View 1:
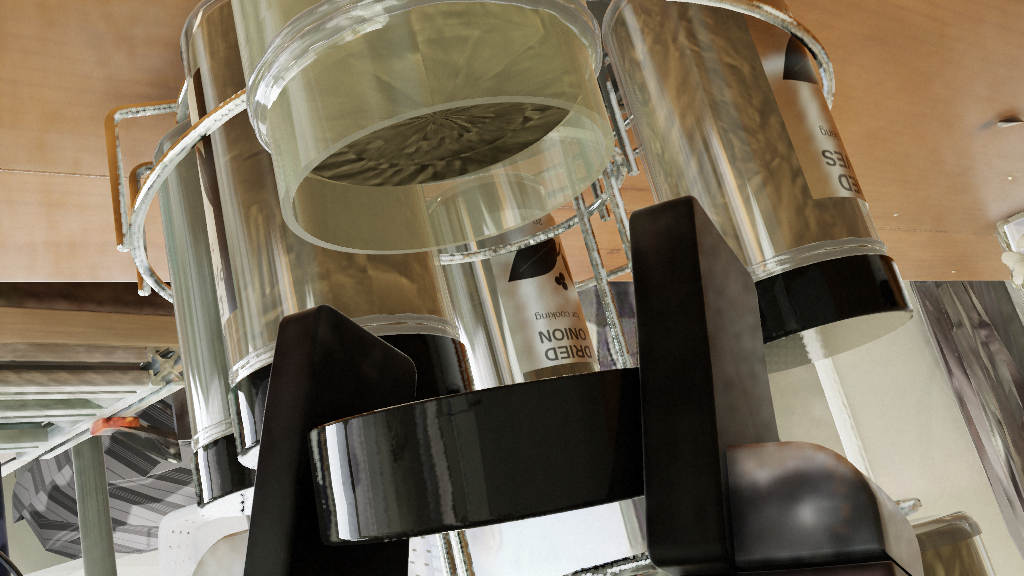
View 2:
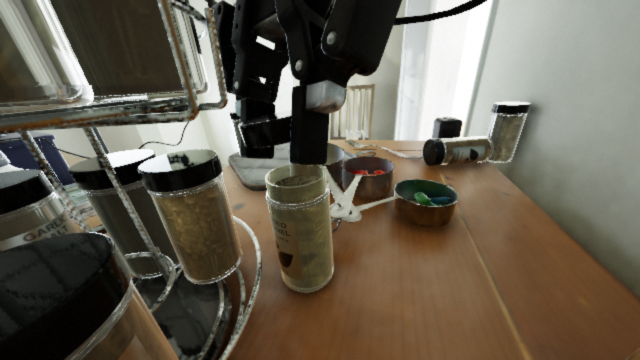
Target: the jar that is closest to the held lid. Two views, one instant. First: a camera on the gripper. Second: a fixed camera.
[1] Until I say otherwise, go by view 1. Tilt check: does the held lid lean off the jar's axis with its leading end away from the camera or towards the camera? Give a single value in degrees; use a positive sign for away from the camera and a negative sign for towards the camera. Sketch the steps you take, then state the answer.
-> If it were straight, the held lid would be seen about 80° from end-on
It's seen about 86° from end-on
Its back end leans 86 - 80 = 6° away from the camera, so its leading end points towards the camera
=> -6
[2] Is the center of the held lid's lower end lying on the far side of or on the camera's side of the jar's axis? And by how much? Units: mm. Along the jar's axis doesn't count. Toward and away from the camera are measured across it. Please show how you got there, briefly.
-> View 1: leading end at [502, 402], jar at [452, 187]
View 2: leading end at [282, 136], jar at [295, 173]
Let g be the gap along the axis, d the offset away from view 1's camera, and s the offset to the right in view 1
s ≈ -0.2 mm
In view 1 it looks 25.6 mm out along the axis: 0.91 g + 0.41 d = 25.6
In view 2 it looks -5.1 mm across the axis (right is positive): -0.98 d + 0.21 s = -5.1
Solving: g = 25.8 mm, d = 5.2 mm
=> Far side, 5.2 mm
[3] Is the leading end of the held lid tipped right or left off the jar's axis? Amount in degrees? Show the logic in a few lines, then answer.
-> Leading end at [502, 402]
10 mm back along its center line: [517, 488]
If it were straight, that would be at [523, 486]
The difference has a component of 6.3 px left
At about 8.76 px/mm, that's 6.3 / 8.76 = 0.7 mm
Its back end leans asin(0.7 / 10) = 4° that way, so its leading end points right
=> Right, 4°
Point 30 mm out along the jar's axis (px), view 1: [511, 431]
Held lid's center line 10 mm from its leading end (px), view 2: [278, 119]
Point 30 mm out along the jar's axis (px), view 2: [289, 128]
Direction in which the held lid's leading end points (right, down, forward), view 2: [0.19, 0.90, 0.39]
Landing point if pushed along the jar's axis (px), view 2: [288, 175]
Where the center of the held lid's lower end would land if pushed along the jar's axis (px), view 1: [454, 203]
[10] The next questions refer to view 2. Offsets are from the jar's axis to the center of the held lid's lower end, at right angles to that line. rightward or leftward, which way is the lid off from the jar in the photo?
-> leftward
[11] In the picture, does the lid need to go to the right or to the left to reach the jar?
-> It needs to go to the right.
